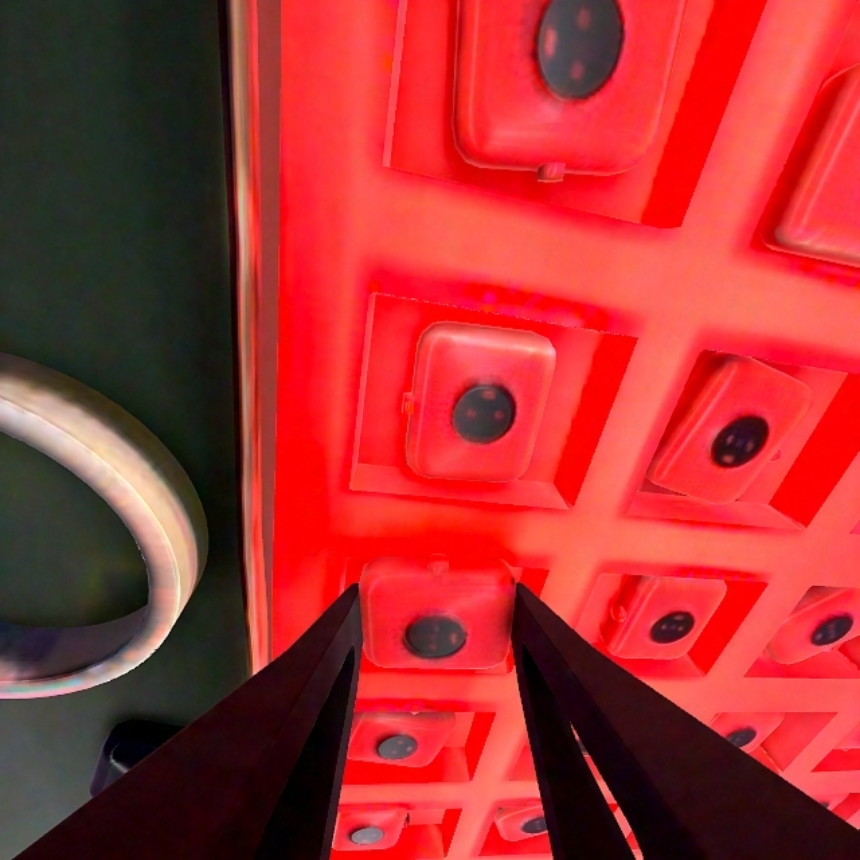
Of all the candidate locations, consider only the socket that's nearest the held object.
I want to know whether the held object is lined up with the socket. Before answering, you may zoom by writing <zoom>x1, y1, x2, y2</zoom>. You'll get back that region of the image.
<zoom>290, 330, 670, 710</zoom>
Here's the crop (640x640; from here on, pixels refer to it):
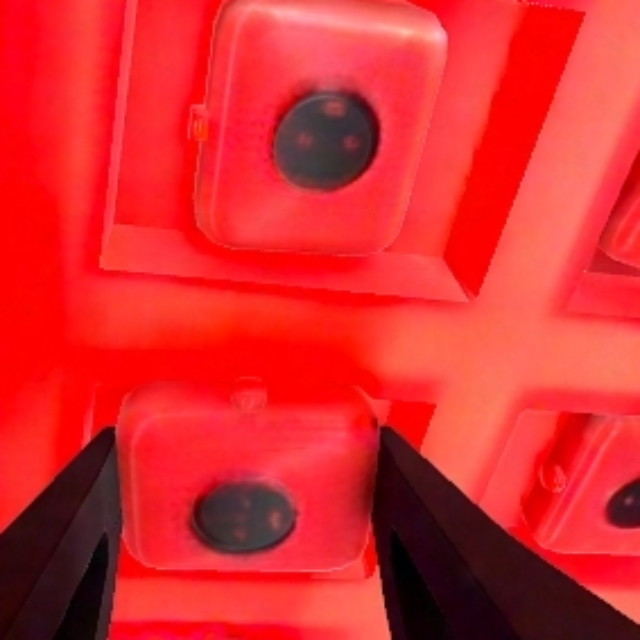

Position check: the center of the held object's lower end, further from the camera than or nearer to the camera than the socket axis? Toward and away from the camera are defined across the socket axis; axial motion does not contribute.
Nearer

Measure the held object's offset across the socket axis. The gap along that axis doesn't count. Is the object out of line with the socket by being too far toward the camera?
Yes

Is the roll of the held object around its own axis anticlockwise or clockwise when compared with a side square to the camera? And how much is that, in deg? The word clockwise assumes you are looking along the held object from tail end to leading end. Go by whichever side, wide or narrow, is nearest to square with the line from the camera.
1.8° clockwise

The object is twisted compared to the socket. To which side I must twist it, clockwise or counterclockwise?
Clockwise

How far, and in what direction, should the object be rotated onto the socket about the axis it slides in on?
9.0 degrees clockwise

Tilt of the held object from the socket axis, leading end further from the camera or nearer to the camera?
Further

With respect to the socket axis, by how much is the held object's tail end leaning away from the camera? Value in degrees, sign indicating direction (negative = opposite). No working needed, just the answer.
-3.1
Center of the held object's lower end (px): [246, 458]
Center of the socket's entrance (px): [246, 491]
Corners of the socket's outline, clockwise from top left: [87, 380], [438, 402], [370, 579], [68, 575]
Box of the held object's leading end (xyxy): [118, 374, 377, 533]
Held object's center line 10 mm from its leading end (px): [247, 510]
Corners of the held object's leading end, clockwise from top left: [118, 374], [377, 376], [360, 533], [129, 531]
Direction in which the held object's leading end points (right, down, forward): [0.00, -0.37, 0.93]
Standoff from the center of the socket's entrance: 5.0 mm
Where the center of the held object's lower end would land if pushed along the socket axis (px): [243, 435]
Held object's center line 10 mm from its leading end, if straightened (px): [253, 511]
